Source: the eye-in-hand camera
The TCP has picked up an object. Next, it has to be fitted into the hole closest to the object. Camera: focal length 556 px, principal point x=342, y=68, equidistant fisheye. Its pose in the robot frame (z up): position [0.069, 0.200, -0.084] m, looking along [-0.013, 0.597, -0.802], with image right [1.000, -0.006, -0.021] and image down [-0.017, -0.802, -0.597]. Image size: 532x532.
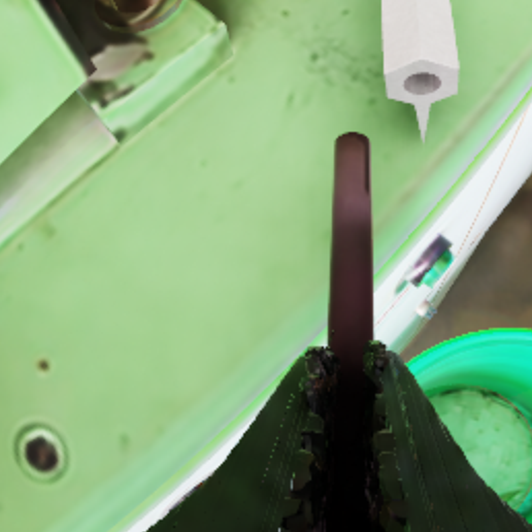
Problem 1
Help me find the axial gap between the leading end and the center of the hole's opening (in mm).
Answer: 14.2 mm
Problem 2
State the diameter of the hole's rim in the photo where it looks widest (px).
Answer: 39 px
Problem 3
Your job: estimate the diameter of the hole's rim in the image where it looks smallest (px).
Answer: 22 px
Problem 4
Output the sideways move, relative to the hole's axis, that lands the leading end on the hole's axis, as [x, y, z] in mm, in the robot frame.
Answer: [15.3, -0.4, 1.7]
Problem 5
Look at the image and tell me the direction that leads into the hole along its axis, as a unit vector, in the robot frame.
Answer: [0.02, 1.00, 0.00]
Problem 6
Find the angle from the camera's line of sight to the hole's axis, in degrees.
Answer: 55°
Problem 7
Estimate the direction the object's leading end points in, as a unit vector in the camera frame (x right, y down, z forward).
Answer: [0.02, -0.64, 0.77]
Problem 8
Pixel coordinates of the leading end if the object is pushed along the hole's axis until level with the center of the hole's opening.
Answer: x=352, y=88
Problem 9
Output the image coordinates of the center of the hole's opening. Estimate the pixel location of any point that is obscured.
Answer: x=422, y=84
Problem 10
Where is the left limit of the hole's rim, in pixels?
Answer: x=402, y=84
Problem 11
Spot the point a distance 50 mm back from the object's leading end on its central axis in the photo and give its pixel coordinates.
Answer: x=350, y=376
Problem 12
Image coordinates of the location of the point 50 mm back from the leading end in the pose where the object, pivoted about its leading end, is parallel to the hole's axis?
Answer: x=349, y=390
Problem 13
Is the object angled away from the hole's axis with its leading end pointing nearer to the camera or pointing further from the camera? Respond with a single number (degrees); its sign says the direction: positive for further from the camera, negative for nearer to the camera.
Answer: 14
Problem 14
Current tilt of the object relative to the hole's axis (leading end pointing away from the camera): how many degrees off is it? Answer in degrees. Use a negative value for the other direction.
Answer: 14
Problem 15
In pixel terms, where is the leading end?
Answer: x=352, y=144
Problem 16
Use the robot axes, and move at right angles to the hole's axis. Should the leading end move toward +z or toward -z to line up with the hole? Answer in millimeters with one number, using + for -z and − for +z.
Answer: -1.7
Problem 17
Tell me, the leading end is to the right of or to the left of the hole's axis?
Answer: Left
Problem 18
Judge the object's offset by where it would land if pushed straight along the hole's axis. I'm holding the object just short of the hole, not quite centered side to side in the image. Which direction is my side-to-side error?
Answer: Leftward.
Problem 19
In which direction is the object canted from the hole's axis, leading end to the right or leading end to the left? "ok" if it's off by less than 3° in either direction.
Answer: ok
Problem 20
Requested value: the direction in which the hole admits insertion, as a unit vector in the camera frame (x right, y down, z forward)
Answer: [0.02, -0.80, 0.60]
